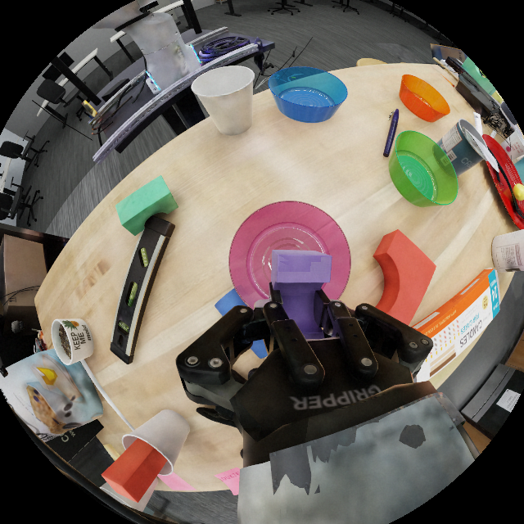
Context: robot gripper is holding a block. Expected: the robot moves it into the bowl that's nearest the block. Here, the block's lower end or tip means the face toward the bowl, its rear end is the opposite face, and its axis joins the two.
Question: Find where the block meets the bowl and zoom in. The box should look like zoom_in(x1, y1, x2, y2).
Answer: zoom_in(150, 130, 440, 420)
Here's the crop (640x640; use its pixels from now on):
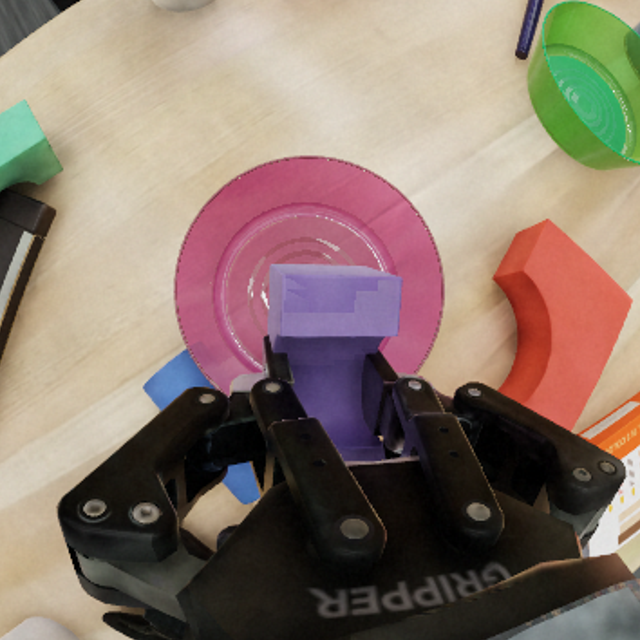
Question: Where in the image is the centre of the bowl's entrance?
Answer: [311, 286]
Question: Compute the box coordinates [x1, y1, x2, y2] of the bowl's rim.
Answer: [176, 157, 442, 423]
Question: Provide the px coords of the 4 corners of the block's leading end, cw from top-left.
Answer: [269, 263], [365, 265], [350, 443], [262, 446]
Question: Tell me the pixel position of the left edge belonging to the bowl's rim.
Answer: [176, 287]
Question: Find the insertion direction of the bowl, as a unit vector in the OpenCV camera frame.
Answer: [0.09, 0.09, 0.99]
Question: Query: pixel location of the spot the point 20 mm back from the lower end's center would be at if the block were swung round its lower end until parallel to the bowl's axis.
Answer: [317, 363]
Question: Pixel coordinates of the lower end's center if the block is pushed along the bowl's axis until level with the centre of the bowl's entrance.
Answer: [311, 358]
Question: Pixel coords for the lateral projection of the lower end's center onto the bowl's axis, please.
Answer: [313, 283]
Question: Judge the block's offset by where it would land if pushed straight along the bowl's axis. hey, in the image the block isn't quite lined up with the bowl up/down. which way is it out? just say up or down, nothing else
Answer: down
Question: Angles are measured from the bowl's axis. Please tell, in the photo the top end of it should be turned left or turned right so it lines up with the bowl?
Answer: left
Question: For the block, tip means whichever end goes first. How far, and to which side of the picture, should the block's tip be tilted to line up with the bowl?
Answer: 8° to the right
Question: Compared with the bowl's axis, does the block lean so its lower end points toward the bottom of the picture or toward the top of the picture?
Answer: up
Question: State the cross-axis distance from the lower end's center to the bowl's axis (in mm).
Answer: 30.3
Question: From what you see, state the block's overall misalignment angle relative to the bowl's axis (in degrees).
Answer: 15
